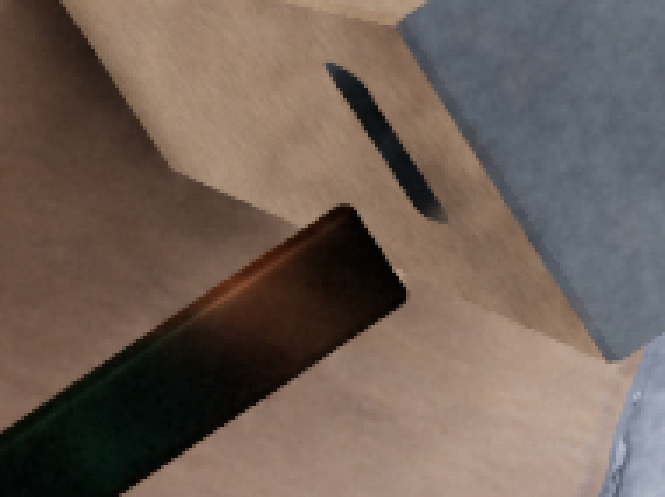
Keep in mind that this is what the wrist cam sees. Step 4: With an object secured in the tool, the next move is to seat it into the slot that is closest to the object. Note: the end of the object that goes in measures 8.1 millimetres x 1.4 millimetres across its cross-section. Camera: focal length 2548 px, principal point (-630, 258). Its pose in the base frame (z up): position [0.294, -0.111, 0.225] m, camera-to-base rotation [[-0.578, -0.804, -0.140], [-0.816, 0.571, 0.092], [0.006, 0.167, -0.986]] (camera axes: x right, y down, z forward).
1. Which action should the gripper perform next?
Move the object 5 mm up in the image and 3 mm toward the camera. Then push it straight in.
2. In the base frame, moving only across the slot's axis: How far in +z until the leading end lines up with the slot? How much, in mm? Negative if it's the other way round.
1
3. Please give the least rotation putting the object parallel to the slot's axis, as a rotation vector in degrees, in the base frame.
[1, 0, -1]
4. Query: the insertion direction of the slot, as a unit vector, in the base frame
[0.00, -1.00, 0.00]
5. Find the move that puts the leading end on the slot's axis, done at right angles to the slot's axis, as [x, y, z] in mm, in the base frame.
[5.9, 0.0, 0.8]
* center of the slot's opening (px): (387, 143)
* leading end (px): (381, 248)
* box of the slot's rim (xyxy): [326, 61, 449, 223]
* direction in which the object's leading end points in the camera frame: [0.80, -0.58, -0.11]
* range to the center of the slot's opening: 17.4 cm
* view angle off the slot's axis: 76°
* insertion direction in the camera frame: [0.82, -0.57, -0.09]
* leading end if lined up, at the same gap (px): (338, 176)
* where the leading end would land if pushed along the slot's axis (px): (430, 216)
